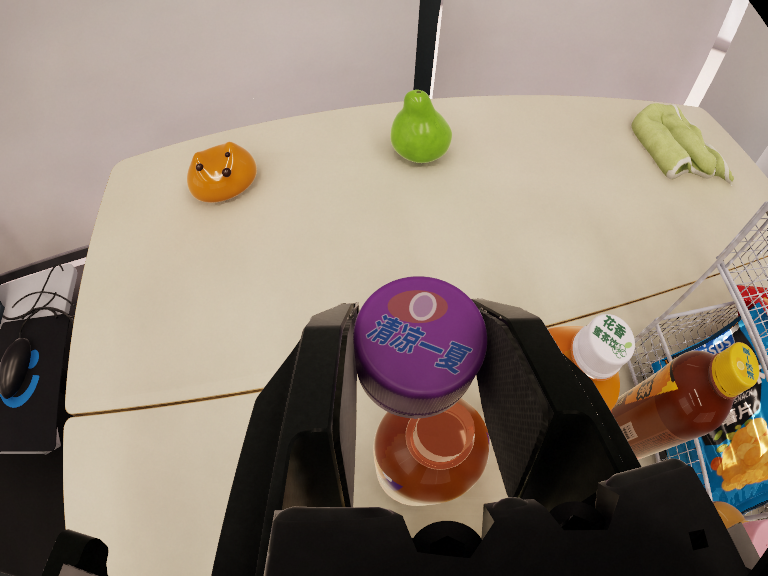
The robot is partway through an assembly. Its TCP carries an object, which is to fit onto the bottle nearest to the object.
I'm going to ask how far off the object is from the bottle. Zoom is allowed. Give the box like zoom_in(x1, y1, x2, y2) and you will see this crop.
zoom_in(310, 280, 530, 500)
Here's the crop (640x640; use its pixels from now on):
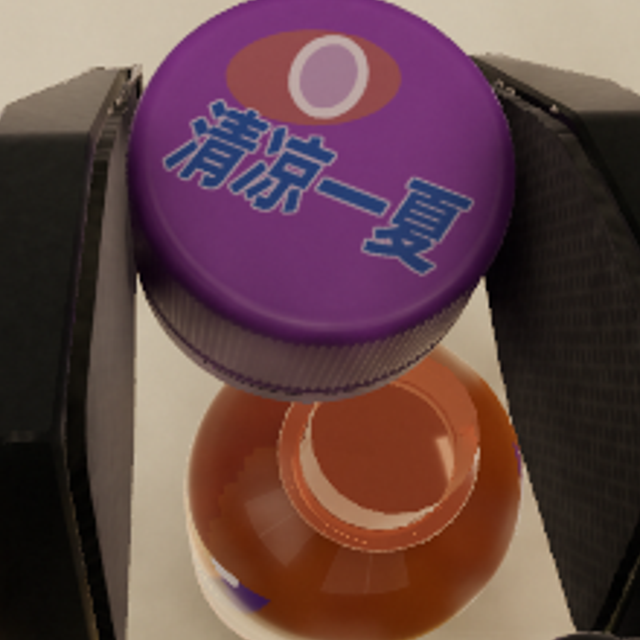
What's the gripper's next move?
Move the object 17.7 mm right and 3.0 mm down in the image. Then slide it straight on.
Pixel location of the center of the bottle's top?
[395, 430]
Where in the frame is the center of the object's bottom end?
[304, 238]
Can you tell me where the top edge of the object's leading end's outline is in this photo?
[299, 88]
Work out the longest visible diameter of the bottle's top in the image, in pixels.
169
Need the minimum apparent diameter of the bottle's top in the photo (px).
162
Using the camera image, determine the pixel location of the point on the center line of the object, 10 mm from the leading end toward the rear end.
[315, 192]
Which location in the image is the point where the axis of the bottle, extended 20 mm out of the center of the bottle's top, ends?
[419, 397]
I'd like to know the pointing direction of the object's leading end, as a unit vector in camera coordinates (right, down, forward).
[-0.01, 0.53, 0.85]
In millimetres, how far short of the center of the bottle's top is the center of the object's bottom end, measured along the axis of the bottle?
Unclear when looking along the axis: roughly 55 to 73 mm. A side view would settle it.
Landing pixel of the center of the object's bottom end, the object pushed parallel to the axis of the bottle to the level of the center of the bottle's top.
[269, 413]
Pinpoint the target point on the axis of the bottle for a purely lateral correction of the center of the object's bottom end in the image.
[509, 265]
